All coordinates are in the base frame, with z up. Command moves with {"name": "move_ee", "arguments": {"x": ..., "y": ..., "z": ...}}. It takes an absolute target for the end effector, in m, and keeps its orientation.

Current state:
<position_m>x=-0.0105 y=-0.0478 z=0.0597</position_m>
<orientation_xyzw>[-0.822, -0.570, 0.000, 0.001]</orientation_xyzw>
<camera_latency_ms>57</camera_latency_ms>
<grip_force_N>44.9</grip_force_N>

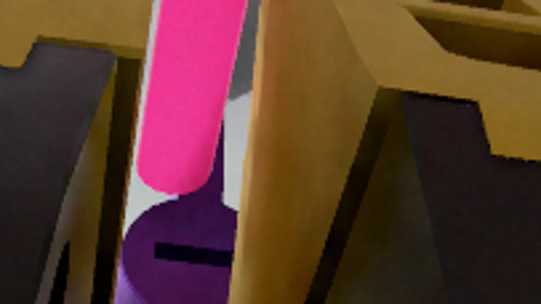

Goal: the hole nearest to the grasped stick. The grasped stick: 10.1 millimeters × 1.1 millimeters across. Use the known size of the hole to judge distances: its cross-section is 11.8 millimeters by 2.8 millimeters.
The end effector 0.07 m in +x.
{"name": "move_ee", "arguments": {"x": 0.0595, "y": -0.0478, "z": 0.0597}}
